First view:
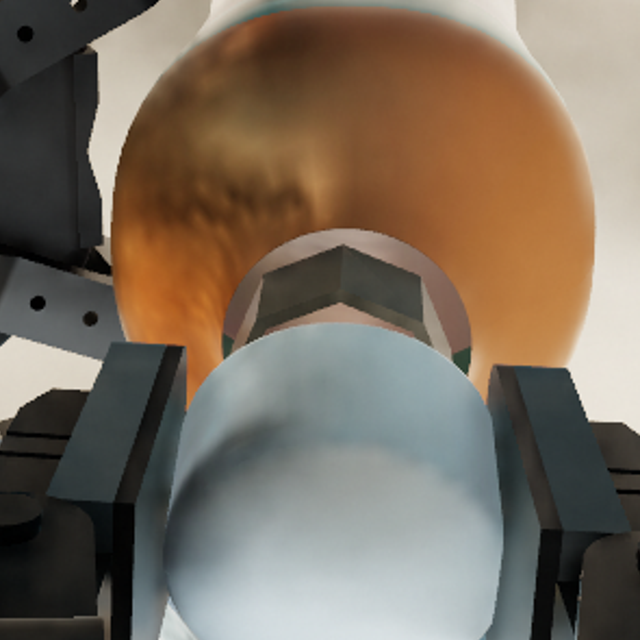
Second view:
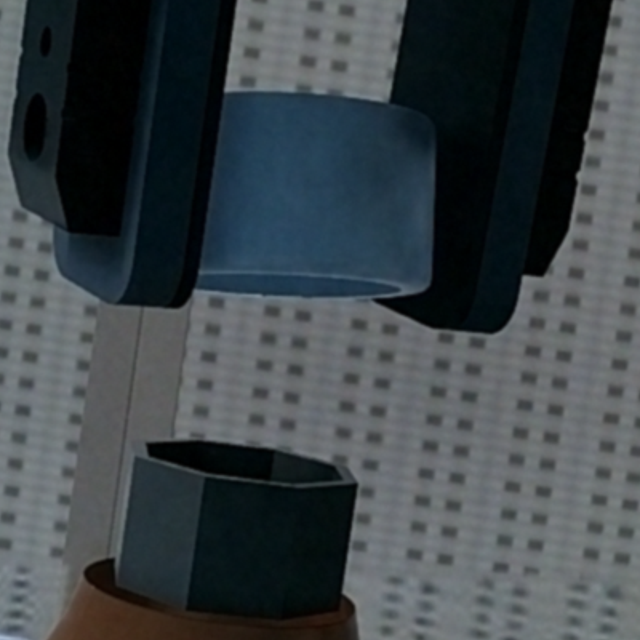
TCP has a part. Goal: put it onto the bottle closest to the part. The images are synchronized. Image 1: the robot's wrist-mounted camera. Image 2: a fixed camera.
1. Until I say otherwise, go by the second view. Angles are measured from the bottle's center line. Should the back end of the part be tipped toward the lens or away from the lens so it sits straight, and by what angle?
Toward the lens, 11°
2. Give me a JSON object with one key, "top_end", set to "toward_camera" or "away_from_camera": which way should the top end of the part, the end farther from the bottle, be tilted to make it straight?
{"top_end": "toward_camera"}
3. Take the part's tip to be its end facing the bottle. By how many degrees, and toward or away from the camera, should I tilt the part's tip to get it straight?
11 degrees, away from the camera.
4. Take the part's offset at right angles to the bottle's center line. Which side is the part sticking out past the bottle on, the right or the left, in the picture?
right
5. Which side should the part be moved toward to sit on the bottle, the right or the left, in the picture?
left
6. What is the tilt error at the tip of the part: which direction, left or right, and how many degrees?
Right, 6°
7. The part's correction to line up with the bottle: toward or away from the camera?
Away
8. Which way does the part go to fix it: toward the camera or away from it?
Away from the camera, 3.2 mm.
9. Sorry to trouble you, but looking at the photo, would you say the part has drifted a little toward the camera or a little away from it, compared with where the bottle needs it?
toward
